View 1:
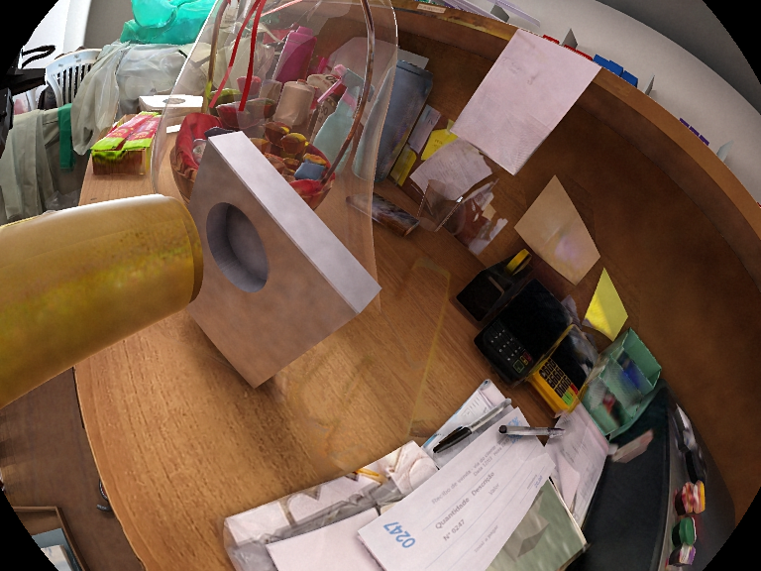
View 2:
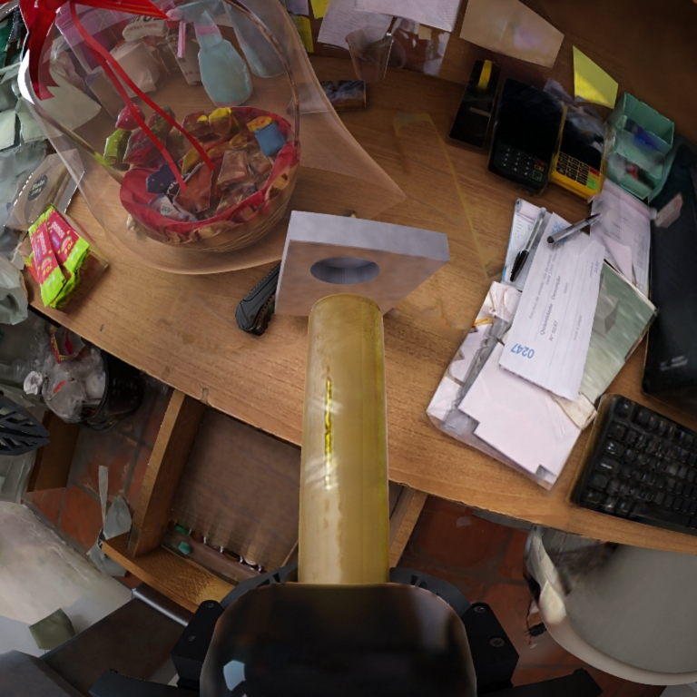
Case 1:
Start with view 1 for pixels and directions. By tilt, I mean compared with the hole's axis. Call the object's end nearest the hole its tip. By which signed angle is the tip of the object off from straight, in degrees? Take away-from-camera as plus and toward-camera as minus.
+11°

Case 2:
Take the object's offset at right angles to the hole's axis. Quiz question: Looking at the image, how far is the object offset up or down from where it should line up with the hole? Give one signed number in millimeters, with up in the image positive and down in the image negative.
+11.7 mm

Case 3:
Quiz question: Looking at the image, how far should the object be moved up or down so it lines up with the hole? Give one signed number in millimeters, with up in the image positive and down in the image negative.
-11.7 mm

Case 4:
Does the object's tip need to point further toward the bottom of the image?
No

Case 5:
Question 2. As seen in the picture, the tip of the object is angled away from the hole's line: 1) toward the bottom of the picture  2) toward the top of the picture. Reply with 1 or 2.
1

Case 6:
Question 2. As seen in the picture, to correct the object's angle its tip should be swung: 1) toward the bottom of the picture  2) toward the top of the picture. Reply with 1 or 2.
2

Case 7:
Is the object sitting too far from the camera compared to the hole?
No

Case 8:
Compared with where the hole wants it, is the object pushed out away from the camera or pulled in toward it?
Pulled in
